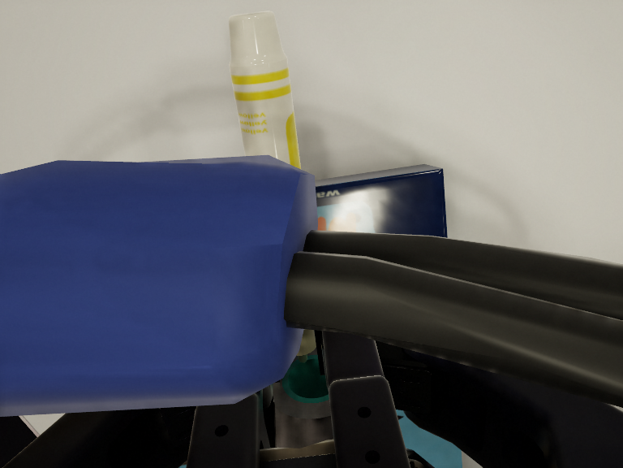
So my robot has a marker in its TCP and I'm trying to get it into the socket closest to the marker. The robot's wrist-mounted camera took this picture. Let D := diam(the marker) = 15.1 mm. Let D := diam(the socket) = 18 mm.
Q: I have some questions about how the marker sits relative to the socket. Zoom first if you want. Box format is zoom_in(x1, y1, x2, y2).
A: zoom_in(260, 300, 390, 430)
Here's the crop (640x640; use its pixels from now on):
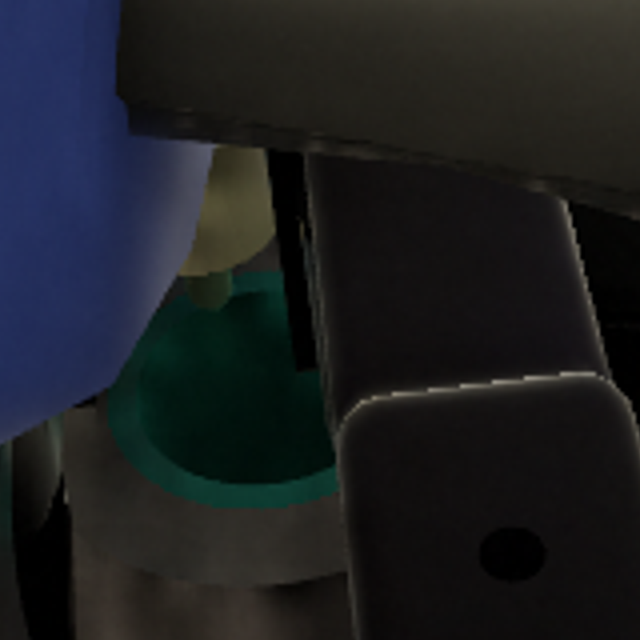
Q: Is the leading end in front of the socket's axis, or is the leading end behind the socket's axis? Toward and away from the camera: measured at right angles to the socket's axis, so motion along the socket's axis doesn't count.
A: Behind
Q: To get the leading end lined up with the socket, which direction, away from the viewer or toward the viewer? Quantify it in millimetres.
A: Toward, 8.3 mm
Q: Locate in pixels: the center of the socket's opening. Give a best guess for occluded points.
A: [265, 382]
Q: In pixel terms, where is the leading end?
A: [211, 304]
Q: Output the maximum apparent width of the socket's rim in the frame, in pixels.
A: 263 px
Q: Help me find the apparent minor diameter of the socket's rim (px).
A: 192 px
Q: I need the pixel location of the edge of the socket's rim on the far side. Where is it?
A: [250, 291]
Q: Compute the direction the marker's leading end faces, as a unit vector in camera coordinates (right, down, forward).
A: [0.11, 0.88, 0.45]
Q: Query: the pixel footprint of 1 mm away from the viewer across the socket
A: 10.7
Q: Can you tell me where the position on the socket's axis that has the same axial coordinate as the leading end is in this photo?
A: [265, 381]
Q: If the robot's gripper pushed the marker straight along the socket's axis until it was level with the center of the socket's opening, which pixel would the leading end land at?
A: [212, 305]
